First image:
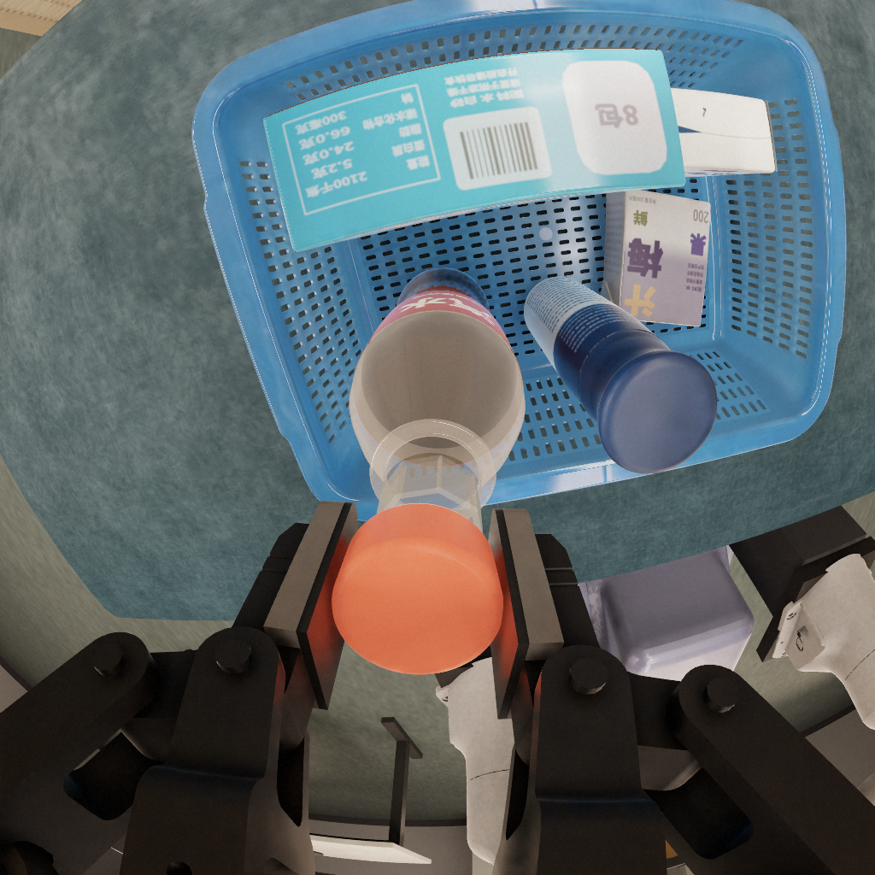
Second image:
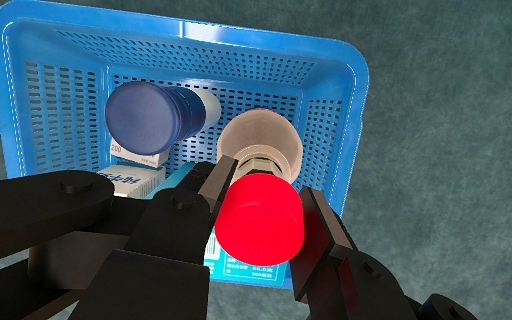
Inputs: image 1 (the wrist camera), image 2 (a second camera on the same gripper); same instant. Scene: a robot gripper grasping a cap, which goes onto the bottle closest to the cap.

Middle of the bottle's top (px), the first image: (429, 531)
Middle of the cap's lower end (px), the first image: (419, 567)
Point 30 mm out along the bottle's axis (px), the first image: (423, 645)
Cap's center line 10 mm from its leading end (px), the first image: (418, 596)
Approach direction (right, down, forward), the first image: [0.02, -0.48, 0.88]
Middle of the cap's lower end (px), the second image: (262, 204)
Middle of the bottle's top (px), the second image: (259, 191)
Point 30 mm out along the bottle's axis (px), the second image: (258, 230)
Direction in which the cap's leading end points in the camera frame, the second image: [0.12, -0.46, 0.88]
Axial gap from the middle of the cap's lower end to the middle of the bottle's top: 11 mm
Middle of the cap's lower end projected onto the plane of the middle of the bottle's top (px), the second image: (262, 193)
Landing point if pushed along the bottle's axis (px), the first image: (422, 530)

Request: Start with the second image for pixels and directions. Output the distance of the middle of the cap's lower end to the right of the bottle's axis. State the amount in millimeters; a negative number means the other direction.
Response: 1

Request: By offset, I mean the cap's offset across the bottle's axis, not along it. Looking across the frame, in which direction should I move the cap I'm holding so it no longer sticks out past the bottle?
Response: To the left.

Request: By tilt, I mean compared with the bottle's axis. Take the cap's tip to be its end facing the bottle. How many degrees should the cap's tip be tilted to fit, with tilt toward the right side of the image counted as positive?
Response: -6°

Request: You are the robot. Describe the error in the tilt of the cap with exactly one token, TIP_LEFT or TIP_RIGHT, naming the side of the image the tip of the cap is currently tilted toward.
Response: TIP_RIGHT

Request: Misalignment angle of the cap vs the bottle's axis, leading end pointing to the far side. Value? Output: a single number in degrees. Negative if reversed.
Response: -13

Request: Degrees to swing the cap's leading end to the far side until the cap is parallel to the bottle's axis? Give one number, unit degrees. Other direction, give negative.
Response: 13

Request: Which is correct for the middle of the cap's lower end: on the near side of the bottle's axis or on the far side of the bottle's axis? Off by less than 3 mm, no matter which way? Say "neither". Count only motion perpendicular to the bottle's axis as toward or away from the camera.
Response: neither

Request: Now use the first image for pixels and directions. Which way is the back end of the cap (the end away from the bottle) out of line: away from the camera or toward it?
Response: Toward it

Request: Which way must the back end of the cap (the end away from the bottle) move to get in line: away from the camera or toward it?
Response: Away from the camera
